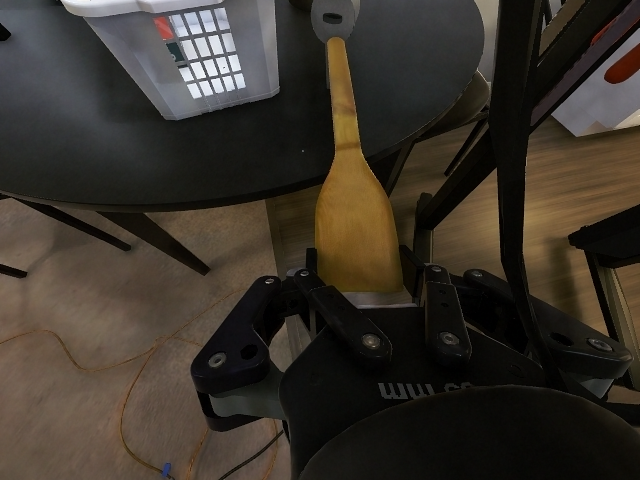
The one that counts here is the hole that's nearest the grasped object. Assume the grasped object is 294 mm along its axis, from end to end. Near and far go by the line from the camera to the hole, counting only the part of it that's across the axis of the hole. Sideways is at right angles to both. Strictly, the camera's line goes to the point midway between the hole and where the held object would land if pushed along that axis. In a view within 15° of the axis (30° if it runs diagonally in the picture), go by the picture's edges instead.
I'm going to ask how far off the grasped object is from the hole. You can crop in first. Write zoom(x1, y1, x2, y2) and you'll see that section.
zoom(280, 0, 380, 100)
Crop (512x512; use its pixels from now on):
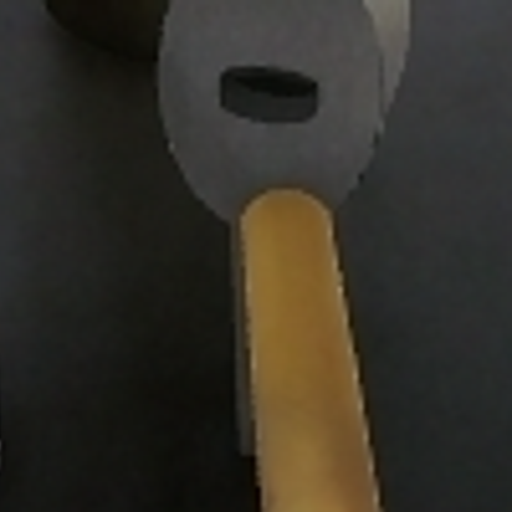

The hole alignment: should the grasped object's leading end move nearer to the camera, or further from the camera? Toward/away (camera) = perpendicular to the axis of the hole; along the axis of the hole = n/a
Nearer

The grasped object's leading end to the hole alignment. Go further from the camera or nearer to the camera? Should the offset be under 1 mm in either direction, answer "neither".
Nearer

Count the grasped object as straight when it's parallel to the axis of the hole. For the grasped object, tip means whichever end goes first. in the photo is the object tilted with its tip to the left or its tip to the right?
left

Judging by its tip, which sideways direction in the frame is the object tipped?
Left

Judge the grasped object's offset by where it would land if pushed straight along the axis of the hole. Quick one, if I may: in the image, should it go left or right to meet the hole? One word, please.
left

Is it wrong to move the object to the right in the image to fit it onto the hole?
Yes
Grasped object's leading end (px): (283, 205)
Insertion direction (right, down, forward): [0.24, -0.88, 0.41]
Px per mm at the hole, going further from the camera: 5.5
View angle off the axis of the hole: 22°
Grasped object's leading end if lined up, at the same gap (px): (255, 124)
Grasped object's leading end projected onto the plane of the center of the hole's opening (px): (295, 177)
